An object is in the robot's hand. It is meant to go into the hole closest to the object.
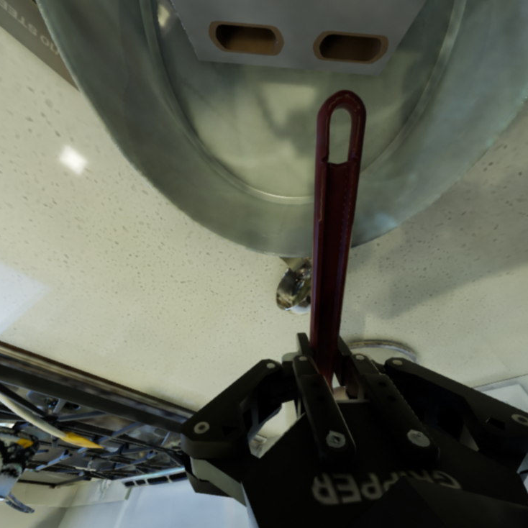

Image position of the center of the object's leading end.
(343, 90)
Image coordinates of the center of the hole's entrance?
(349, 48)
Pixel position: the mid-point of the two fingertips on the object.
(316, 344)
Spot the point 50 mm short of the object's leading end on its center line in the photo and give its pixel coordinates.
(332, 225)
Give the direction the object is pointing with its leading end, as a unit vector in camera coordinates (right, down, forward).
[-0.03, -0.89, -0.46]
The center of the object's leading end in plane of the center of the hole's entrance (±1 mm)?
no
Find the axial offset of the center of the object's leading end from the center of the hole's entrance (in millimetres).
12 mm
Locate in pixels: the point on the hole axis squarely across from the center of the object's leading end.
(344, 90)
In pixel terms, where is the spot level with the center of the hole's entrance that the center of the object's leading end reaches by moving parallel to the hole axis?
(348, 48)
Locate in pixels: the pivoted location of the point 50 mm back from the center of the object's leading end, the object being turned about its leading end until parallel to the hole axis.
(326, 225)
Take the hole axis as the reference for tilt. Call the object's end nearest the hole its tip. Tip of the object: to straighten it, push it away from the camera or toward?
Away
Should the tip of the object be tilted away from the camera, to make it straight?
Yes
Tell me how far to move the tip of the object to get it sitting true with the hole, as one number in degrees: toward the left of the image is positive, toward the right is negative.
-3.7°
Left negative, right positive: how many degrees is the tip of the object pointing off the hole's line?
-3.7°
